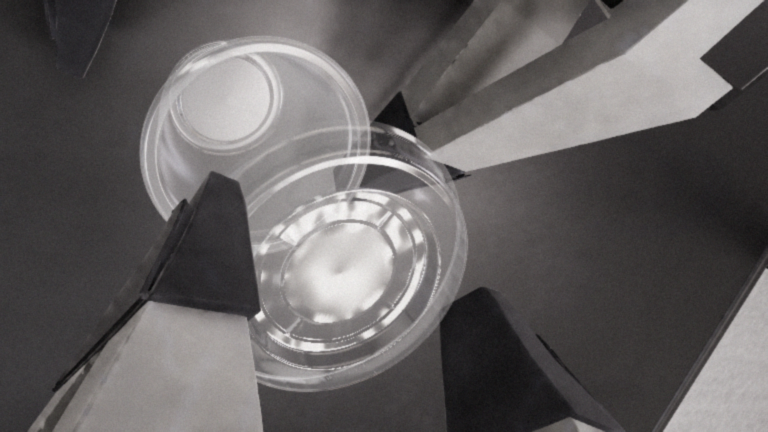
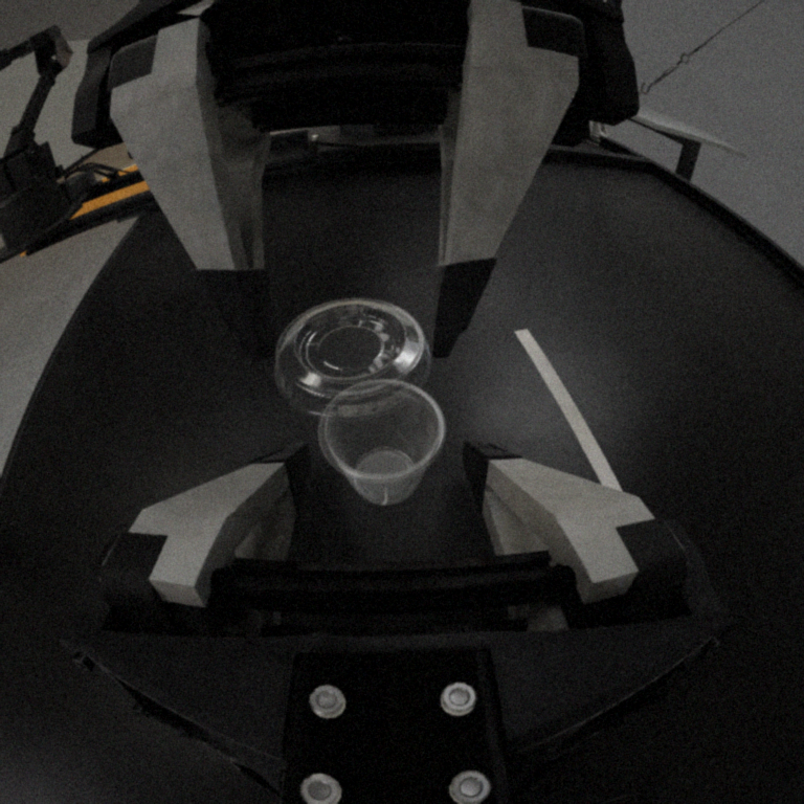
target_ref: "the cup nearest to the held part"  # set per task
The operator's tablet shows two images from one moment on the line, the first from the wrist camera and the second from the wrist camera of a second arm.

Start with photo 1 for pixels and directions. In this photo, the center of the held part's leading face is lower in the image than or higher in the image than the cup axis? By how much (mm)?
Lower, 8.2 mm
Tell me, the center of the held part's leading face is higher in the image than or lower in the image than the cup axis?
Lower
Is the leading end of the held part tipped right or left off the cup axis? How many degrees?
Right, 1°
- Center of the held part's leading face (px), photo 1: (330, 258)
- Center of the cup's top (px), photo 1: (264, 155)
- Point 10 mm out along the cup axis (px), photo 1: (278, 176)
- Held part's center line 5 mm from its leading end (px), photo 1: (340, 274)
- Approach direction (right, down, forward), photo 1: [-0.39, -0.44, 0.81]
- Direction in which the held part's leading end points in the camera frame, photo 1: [-0.38, -0.44, 0.81]
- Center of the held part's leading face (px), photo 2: (352, 358)
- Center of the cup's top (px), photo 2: (381, 424)
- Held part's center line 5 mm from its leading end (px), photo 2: (350, 345)
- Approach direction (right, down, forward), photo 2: [0.01, 0.64, 0.76]
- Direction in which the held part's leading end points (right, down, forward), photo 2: [0.00, 0.65, 0.76]
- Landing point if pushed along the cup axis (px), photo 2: (359, 414)
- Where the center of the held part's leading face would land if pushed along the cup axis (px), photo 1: (285, 191)
